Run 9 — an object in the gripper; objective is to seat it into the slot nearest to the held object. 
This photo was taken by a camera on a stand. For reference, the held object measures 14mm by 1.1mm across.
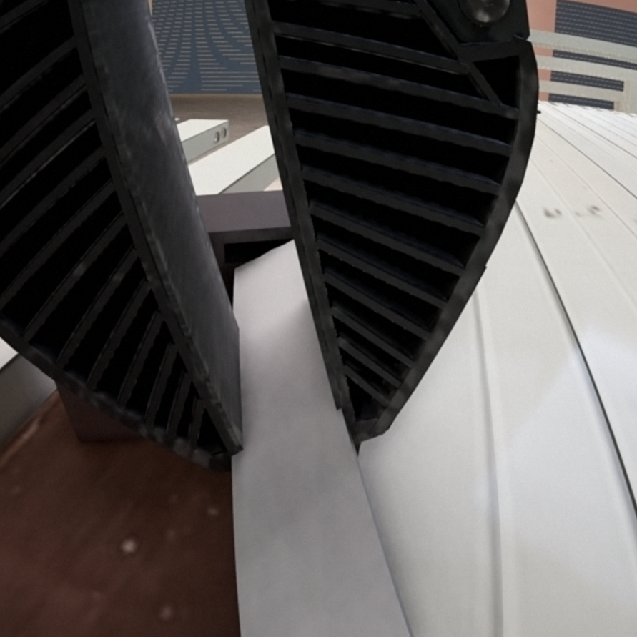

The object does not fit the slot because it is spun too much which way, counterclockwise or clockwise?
counterclockwise
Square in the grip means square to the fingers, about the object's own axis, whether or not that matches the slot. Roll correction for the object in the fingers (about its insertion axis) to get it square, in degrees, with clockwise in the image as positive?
14.5°
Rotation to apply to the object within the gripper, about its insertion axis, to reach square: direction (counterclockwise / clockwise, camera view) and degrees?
clockwise, 14.5°
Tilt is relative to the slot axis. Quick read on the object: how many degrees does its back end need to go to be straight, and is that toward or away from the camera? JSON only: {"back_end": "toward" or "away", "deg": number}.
{"back_end": "away", "deg": 1.6}
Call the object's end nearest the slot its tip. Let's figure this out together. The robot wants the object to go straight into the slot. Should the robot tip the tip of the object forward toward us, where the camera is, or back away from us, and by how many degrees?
Forward toward us, 1.6 degrees.
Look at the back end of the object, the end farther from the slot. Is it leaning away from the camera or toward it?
Toward it
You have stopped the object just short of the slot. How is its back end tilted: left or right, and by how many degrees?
Left, 4.2°
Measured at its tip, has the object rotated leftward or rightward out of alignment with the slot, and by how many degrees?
Rightward, 4.2°
